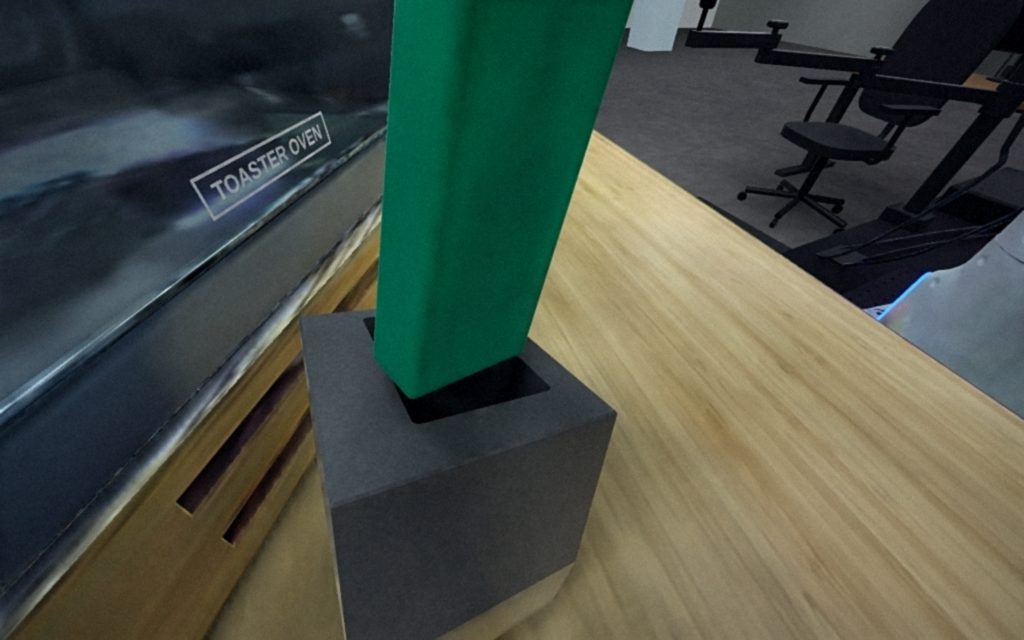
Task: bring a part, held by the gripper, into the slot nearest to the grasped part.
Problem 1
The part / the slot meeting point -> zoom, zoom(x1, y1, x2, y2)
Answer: zoom(220, 0, 850, 630)
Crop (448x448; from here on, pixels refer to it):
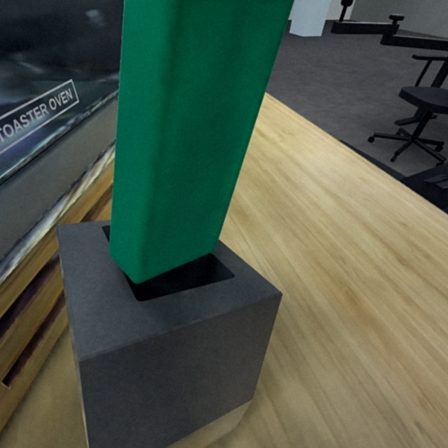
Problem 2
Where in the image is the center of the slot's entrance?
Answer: (180, 273)
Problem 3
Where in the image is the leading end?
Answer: (165, 253)
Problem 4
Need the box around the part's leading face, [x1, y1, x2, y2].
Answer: [106, 229, 216, 287]
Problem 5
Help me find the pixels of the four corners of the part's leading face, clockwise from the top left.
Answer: (106, 255), (187, 229), (216, 252), (135, 287)
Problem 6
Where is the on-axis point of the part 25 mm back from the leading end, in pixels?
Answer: (181, 174)
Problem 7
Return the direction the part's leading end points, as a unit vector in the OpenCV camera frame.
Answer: [-0.23, 0.83, 0.51]
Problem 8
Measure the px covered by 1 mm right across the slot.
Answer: 3.4
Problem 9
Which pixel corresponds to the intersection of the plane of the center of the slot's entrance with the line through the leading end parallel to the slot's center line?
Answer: (165, 269)
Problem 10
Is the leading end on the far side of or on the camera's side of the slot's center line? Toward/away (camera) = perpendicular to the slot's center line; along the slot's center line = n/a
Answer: Far side
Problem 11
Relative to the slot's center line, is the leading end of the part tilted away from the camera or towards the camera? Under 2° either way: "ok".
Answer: Away
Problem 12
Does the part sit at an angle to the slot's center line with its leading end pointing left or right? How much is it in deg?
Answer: 7° left
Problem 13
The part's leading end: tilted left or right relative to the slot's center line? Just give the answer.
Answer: Left
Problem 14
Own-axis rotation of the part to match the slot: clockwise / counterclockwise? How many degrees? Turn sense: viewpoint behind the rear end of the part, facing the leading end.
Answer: 16° clockwise
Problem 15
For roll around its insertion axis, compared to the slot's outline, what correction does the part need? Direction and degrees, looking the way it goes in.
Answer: Clockwise 16°
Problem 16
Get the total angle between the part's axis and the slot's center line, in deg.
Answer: 10
